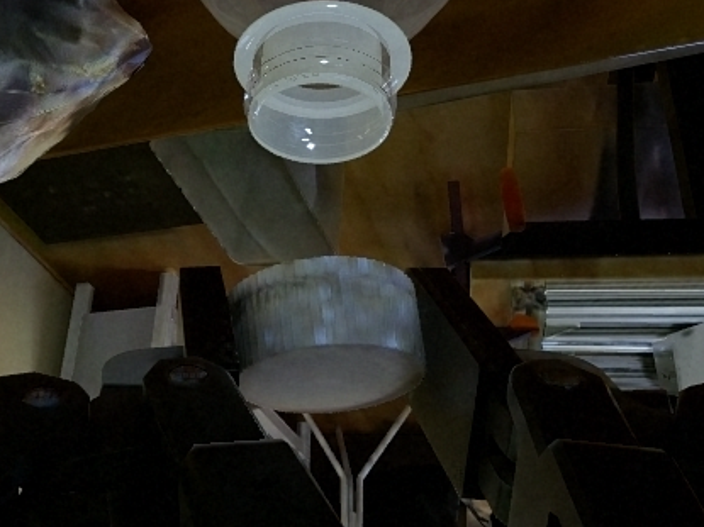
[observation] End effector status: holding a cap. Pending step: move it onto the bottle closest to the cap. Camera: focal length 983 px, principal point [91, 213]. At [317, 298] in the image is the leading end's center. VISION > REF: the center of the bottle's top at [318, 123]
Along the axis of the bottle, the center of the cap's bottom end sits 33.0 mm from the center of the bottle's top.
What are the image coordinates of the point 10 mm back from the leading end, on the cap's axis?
[325, 355]
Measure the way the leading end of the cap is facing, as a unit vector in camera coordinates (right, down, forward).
[0.00, -0.85, 0.52]
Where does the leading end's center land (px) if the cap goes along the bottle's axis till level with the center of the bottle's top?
[323, 137]
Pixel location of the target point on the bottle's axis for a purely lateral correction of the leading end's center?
[312, 287]
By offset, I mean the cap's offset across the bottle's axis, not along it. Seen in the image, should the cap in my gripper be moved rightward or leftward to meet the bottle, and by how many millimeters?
Leftward, 1.0 mm
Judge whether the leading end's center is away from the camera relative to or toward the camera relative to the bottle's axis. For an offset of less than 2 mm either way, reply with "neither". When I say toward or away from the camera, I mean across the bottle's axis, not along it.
Away
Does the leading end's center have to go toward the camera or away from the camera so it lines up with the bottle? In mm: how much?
Toward, 3.9 mm
